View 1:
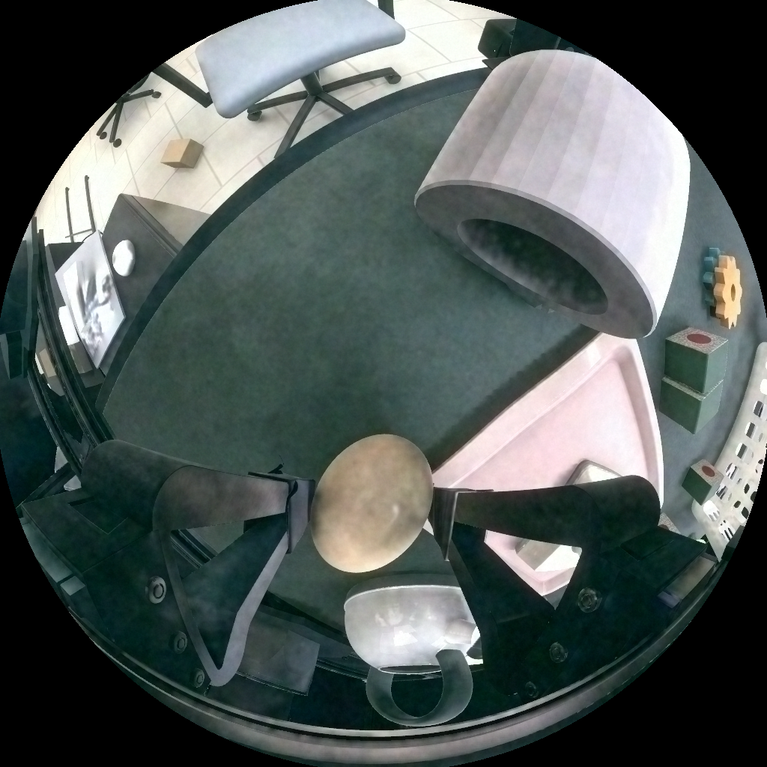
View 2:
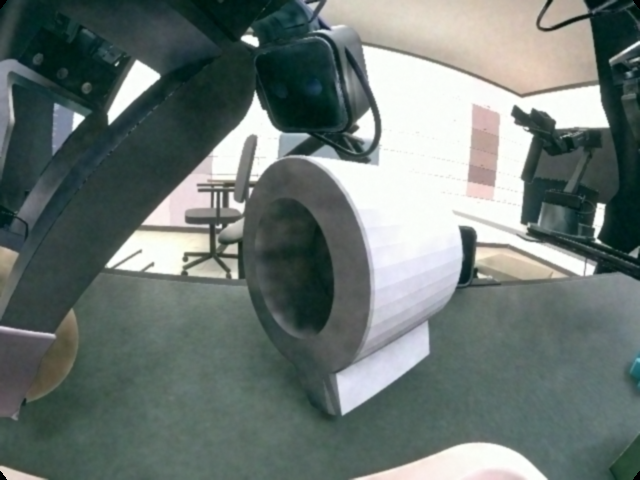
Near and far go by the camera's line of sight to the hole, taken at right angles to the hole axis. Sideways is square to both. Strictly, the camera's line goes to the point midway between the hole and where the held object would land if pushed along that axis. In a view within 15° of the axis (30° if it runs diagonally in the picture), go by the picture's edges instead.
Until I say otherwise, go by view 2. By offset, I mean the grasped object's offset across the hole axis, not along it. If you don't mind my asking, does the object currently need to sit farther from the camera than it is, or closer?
closer

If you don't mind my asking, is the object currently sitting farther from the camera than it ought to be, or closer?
farther

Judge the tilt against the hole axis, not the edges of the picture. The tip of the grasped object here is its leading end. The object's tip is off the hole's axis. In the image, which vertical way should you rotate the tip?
Up

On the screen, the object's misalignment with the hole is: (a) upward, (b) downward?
(b) downward

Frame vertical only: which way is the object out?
Toward the bottom

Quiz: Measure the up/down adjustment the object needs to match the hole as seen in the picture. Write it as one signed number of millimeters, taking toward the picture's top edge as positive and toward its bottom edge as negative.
+7.9 mm

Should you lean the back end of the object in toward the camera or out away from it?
away

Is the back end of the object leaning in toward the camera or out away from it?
toward
